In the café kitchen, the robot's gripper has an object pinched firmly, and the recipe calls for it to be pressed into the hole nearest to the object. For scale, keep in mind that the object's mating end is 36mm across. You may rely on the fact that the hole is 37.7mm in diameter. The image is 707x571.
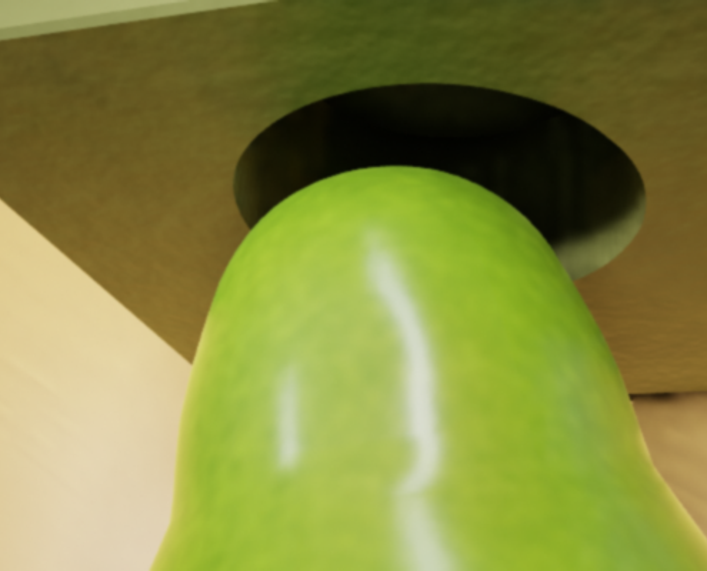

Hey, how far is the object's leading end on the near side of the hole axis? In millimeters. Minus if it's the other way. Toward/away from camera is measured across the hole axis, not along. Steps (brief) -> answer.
Leading end at (372, 189), hole at (437, 212)
Gap along the axis ≈ 1.0 mm
Pushed straight in, it lands at (373, 179)
Its miss has a component of 28.3 px to the near side
Scale that way ≈ 5.88 px/mm
Offset = 28.3 / 5.88 = 4.8 mm
Answer: 4.8
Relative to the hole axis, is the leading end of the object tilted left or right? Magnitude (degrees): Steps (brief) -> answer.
Leading end at (372, 189)
20 mm back along its center line: (401, 412)
If it were straight, that would be at (353, 404)
The difference has a component of 48.6 px right
At about 12.49 px/mm, that's 48.6 / 12.49 = 3.9 mm
Its rear end leans asin(3.9 / 20) = 11° that way, so its leading end points left
Answer: 11° left
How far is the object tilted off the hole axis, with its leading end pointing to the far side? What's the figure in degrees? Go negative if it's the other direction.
-8
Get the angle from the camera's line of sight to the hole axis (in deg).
59
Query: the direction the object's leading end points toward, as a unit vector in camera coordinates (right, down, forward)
[-0.14, -0.94, 0.31]
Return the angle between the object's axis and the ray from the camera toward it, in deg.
66
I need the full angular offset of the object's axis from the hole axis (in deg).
14
